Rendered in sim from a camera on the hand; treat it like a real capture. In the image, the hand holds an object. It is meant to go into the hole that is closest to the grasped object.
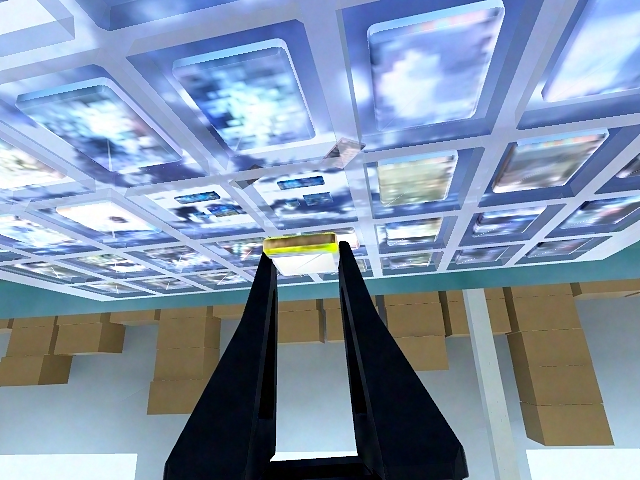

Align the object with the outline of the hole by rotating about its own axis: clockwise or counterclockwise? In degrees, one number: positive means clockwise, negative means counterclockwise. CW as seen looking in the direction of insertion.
-5
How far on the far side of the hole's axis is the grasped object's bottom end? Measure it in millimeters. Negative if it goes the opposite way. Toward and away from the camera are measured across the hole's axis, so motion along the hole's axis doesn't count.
8.4
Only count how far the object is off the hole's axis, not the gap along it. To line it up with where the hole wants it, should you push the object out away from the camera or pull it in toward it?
Pull in
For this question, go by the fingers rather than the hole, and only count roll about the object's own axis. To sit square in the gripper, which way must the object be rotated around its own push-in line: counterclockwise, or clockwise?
It must be rotated clockwise, by 7 degrees.
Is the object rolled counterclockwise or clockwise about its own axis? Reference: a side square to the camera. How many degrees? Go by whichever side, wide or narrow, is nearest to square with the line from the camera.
counterclockwise, 8°
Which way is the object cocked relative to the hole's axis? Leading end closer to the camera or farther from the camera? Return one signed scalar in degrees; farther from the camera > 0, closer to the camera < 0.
2
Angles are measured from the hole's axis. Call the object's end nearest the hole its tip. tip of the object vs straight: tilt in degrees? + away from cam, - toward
+2°
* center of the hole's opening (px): (305, 204)
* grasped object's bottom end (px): (305, 249)
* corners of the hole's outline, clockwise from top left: (235, 181), (343, 165), (358, 221), (278, 230)
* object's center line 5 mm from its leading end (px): (306, 262)
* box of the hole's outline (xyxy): [235, 165, 358, 230]
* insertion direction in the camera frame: [-0.04, -0.94, 0.34]
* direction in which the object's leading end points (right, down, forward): [-0.05, -0.93, 0.37]
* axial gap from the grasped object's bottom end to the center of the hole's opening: 15.8 mm
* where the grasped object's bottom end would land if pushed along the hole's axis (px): (304, 213)
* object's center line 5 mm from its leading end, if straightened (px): (306, 262)
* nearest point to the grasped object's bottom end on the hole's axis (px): (306, 242)
